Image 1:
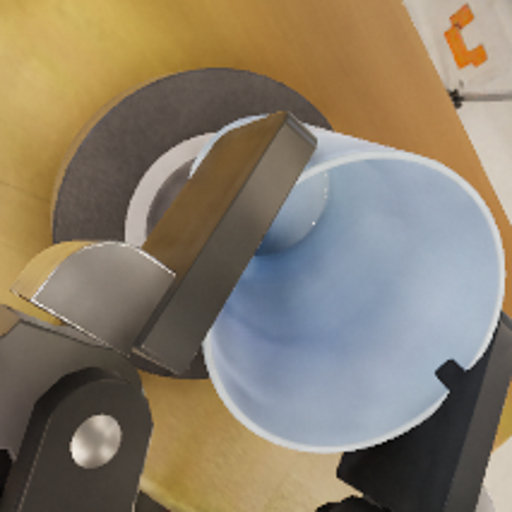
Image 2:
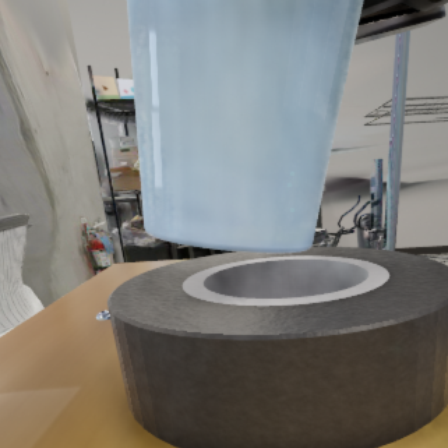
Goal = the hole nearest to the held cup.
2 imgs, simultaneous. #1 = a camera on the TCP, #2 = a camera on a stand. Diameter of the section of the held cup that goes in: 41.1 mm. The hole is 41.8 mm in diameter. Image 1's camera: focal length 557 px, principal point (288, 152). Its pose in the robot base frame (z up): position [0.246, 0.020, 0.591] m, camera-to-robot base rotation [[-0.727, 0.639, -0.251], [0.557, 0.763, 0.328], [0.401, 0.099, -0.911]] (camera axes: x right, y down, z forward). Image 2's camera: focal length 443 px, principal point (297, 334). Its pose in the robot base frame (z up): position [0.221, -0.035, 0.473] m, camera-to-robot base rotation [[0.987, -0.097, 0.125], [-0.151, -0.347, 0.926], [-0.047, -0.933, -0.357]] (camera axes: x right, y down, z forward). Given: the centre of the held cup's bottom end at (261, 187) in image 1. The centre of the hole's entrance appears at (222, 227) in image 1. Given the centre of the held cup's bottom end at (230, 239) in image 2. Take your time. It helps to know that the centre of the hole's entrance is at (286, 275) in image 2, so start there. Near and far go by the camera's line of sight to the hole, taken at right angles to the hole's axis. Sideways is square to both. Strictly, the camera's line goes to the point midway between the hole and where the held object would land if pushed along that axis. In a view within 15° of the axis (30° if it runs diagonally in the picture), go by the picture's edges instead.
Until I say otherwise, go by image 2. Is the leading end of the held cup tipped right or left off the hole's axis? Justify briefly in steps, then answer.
Leading end at (230, 239)
30 mm back along its center line: (240, 96)
If it were straight, that would be at (216, 94)
The difference has a component of 23.2 px right
At about 4.78 px/mm, that's 23.2 / 4.78 = 4.9 mm
Its rear end leans asin(4.9 / 30) = 9° that way, so its leading end points left
Final answer: left
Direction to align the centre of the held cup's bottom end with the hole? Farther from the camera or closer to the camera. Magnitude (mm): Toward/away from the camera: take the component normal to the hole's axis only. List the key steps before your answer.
Image 2: leading end at (230, 239), hole at (286, 275)
Image 1: leading end at (261, 187), hole at (222, 227)
Let g be the gap along the axis, d the offset away from image 2's camera, and s the offset to the right in image 2
s ≈ -12.8 mm
In image 2 it looks 9.0 mm out along the axis: 0.97 g + 0.23 d + 0.01 s = 9.0
In image 1 it looks 1.7 mm out along the axis: 0.37 g + 0.9 d - 0.25 s = 1.7
Solving: g = 10.9 mm, d = -6.1 mm
Final answer: farther, 6.1 mm
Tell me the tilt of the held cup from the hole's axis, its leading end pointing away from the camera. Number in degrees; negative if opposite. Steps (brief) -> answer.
If it were straight, the held cup would be seen about 82° from end-on
It's seen about 83° from end-on
Its rear end leans 83 - 82 = 1° farther from the camera, so its leading end points closer to the camera
Final answer: -1
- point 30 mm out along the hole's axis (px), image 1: (261, 256)
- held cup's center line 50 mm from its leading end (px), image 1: (329, 266)
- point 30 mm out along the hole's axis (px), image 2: (278, 149)
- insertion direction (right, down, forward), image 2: [0.05, 0.93, 0.36]
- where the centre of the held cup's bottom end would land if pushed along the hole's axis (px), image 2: (235, 284)
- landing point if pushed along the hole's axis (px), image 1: (247, 181)
